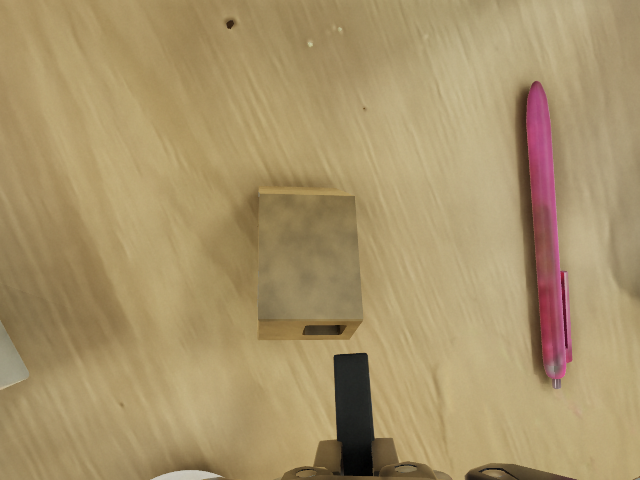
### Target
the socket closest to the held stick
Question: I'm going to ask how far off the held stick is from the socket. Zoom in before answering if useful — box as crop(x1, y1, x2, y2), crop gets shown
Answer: crop(230, 230, 480, 480)
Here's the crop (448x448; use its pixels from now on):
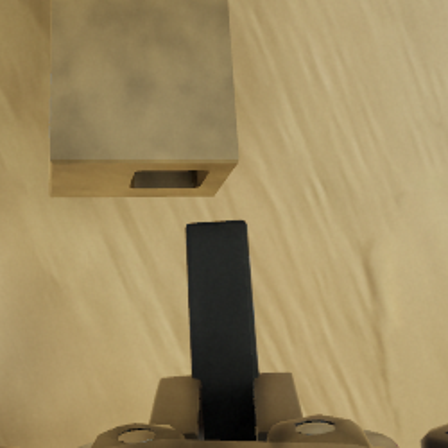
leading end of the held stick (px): (217, 228)
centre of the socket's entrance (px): (168, 179)
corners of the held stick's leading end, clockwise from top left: (184, 221), (247, 217), (248, 235), (188, 238)
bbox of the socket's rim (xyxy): [128, 170, 210, 188]
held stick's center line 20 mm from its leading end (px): (224, 340)
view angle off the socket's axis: 76°
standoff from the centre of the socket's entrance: 8.3 mm
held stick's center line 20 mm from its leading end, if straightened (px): (223, 342)
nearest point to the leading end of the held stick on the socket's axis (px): (169, 225)

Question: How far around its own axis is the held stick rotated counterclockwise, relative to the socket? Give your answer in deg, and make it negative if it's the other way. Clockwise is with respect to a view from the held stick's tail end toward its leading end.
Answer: 12

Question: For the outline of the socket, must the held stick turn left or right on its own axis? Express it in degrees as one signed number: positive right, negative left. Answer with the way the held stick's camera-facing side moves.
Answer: 12

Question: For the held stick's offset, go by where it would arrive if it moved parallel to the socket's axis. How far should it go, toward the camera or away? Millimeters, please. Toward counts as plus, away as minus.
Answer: +4.9 mm
